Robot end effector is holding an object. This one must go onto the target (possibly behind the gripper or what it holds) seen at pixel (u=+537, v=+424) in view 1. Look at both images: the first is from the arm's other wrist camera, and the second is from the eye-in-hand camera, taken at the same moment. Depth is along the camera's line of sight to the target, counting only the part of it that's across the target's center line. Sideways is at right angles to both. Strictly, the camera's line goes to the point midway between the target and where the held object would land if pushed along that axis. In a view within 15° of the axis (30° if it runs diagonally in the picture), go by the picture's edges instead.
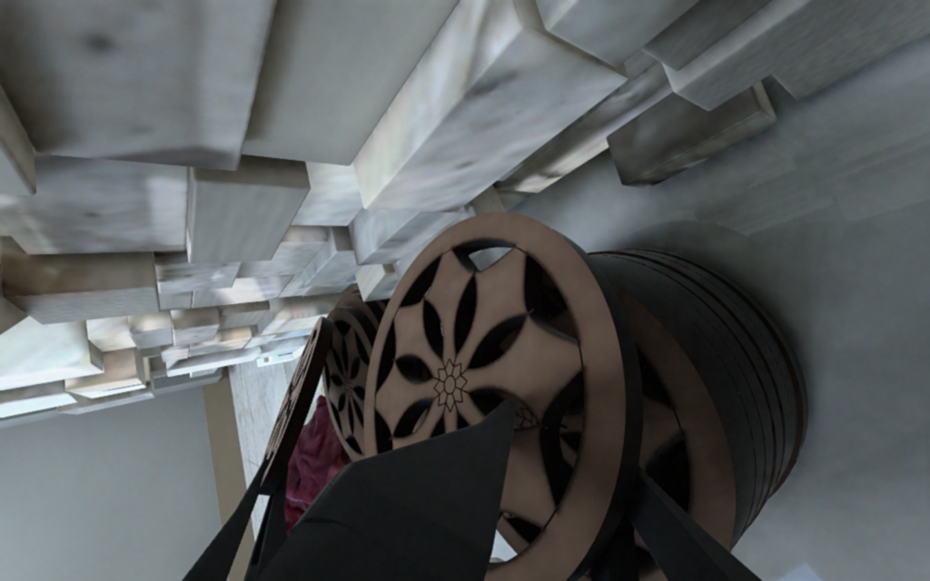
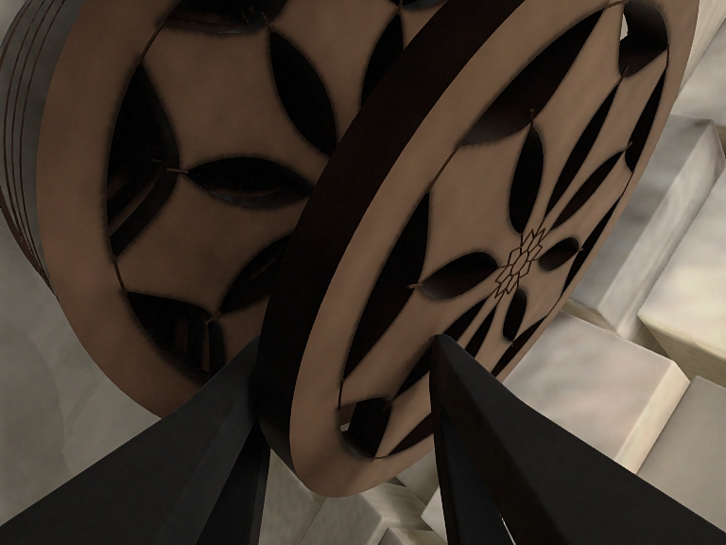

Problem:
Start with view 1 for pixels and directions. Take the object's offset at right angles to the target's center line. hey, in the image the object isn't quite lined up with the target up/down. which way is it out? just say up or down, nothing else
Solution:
up
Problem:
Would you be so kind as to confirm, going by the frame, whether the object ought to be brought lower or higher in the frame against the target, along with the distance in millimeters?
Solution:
Lower, 23.4 mm
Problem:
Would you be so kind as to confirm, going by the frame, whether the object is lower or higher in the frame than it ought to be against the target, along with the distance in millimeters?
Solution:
Higher, 23.4 mm
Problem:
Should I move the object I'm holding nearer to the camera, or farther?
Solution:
I should move it nearer.
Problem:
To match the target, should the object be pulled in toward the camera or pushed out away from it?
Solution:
Pulled in
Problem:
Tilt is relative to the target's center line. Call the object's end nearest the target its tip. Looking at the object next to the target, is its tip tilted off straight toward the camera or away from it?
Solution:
Its tip is tilted off away from the camera.
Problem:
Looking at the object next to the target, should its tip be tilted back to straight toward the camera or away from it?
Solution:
Its tip should be tilted back toward the camera.
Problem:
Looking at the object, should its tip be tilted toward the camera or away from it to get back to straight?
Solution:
toward
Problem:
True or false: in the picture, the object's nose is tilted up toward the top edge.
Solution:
False
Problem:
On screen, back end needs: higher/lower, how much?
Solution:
Lower, 16.3°
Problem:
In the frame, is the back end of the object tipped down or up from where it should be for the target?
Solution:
up
